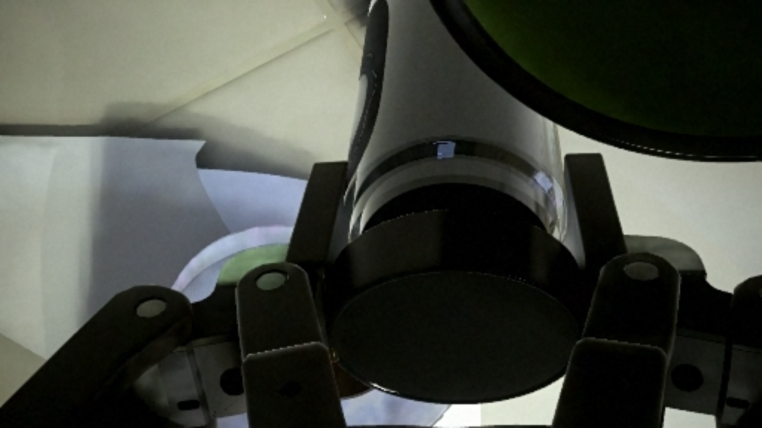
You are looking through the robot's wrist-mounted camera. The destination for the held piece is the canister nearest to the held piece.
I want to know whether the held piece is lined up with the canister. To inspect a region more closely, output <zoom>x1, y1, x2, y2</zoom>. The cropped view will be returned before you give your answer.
<zoom>290, 60, 650, 420</zoom>
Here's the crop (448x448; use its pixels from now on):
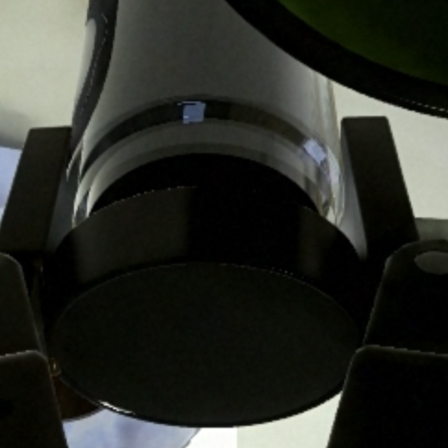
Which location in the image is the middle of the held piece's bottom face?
x=204, y=283
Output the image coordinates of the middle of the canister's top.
x=203, y=218
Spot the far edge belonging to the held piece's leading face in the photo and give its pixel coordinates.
x=204, y=363
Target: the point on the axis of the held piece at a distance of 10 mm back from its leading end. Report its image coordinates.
x=204, y=342
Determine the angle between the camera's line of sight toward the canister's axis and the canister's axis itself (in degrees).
44.0
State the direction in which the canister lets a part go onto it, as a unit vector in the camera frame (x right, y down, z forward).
[0.06, -0.68, 0.73]
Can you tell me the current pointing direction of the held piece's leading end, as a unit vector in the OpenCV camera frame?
[0.05, -0.77, 0.63]
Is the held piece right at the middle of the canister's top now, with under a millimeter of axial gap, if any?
No
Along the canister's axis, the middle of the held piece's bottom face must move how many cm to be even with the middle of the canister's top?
1.3 cm
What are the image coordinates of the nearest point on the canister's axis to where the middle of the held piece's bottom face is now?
x=203, y=281
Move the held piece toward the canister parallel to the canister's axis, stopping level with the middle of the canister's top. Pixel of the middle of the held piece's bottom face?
x=204, y=220
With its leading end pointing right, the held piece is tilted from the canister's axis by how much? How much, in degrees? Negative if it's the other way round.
-0.2
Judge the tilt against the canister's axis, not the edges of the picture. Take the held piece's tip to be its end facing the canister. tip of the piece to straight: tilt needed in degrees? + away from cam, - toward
+7.9°
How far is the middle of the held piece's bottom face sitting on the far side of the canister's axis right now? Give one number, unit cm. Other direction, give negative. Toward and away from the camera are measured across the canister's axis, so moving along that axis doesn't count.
0.0
